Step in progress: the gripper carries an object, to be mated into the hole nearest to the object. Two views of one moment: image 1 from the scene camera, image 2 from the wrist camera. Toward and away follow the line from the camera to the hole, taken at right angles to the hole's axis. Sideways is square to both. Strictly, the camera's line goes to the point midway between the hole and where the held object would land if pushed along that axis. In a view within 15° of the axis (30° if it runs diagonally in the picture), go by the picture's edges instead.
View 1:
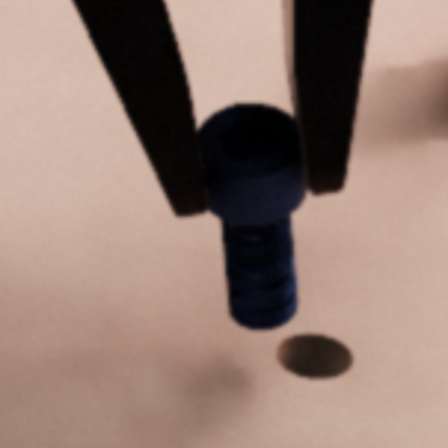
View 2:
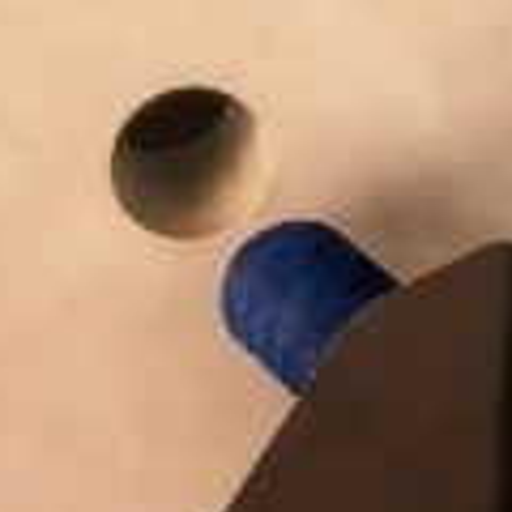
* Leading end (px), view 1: (263, 309)
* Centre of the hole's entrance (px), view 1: (314, 355)
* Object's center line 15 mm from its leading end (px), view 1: (257, 218)
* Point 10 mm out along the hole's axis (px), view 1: (323, 286)
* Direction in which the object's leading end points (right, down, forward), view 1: [0.01, 0.71, 0.70]
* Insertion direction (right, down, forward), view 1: [-0.13, 0.83, 0.55]
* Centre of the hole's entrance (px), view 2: (192, 164)
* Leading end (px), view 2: (285, 285)
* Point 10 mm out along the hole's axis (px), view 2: (218, 230)
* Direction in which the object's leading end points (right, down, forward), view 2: [-0.41, -0.28, 0.87]
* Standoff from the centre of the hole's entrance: 6 mm
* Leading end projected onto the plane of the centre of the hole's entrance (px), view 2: (267, 242)
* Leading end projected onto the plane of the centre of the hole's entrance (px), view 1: (258, 351)

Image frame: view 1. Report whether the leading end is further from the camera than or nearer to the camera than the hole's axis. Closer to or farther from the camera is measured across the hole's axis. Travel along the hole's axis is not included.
Nearer

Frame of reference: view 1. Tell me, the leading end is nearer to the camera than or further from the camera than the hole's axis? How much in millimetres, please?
Nearer, 1 mm

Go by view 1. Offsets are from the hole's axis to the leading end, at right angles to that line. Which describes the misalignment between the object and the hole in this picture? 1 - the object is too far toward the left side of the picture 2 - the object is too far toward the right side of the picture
1

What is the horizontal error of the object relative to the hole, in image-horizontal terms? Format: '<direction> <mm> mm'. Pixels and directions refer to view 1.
left 7 mm

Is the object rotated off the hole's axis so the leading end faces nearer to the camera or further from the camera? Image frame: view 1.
Further

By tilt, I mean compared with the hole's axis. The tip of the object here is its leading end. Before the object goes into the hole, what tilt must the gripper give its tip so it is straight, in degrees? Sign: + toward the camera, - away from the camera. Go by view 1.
+11°

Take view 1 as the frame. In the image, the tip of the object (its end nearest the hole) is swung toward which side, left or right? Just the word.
right

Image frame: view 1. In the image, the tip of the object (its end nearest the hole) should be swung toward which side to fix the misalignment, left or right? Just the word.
left
